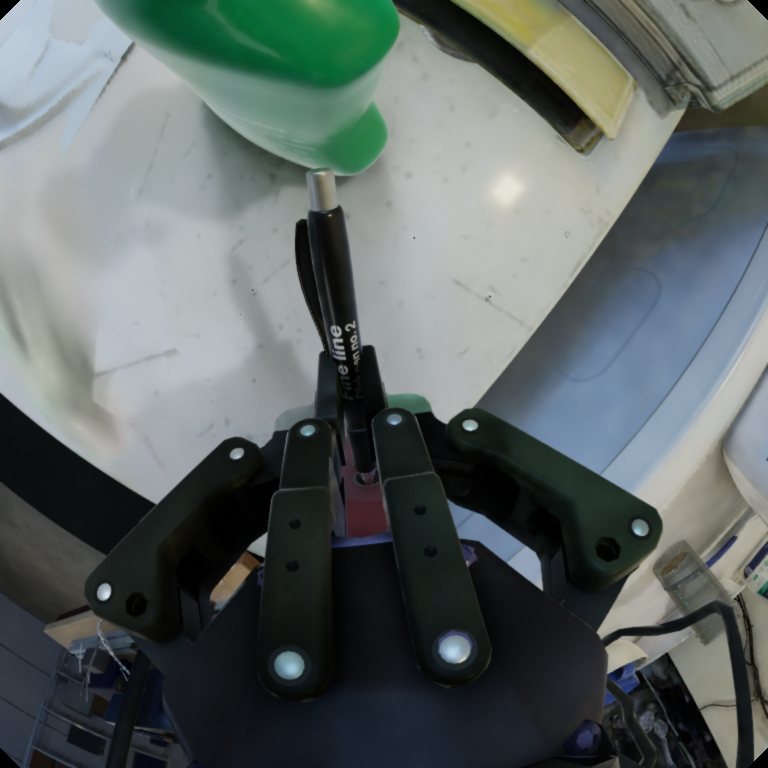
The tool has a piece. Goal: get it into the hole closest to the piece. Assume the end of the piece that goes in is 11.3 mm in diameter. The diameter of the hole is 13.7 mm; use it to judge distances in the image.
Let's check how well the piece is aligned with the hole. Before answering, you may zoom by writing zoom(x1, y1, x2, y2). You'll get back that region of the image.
zoom(310, 400, 420, 510)
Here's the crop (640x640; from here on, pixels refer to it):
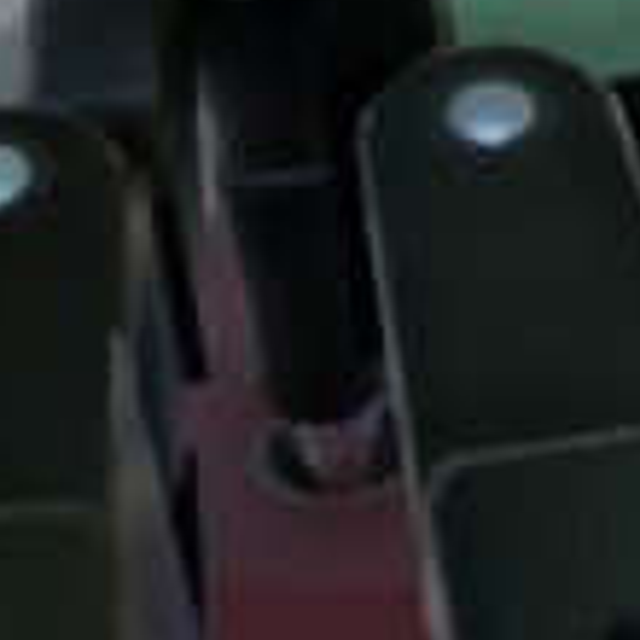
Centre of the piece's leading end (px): (343, 485)
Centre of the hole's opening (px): (340, 446)
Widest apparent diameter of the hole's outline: 150 px
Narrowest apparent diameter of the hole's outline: 93 px
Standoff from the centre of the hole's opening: 0 mm
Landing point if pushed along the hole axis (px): (343, 489)
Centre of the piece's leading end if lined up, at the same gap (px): (340, 442)
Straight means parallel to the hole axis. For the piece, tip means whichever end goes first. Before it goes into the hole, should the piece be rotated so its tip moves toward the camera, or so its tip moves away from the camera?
It should be rotated so its tip moves toward the camera.
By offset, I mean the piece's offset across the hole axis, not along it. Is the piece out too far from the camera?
No
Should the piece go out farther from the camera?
Yes
